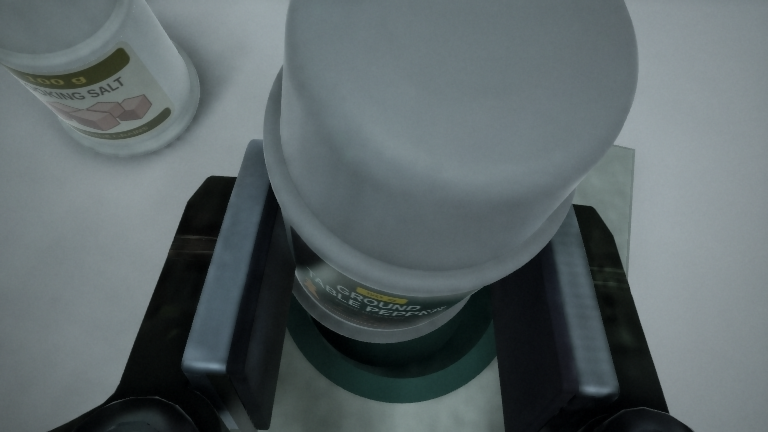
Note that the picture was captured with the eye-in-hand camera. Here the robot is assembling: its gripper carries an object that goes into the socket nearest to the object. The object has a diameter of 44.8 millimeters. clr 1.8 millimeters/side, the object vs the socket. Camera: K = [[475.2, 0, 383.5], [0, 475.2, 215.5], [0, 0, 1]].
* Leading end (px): (382, 237)
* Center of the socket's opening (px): (402, 270)
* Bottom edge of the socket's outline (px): (403, 378)
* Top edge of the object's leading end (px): (381, 143)
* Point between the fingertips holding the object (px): (395, 190)
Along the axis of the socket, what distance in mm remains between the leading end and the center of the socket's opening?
Unclear from nearly end-on: roughly 7 to 19 mm. A look from the side would help.
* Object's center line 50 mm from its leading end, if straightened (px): (435, 164)
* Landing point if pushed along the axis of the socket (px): (377, 243)
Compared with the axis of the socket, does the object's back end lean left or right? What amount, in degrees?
Left, 1°
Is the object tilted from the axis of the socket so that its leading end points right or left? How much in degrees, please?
Right, 1°
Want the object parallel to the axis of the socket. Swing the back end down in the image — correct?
Yes
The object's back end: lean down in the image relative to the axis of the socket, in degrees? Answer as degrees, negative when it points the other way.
-5
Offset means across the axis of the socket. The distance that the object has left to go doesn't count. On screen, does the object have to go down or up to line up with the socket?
Down
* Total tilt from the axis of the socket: 5°
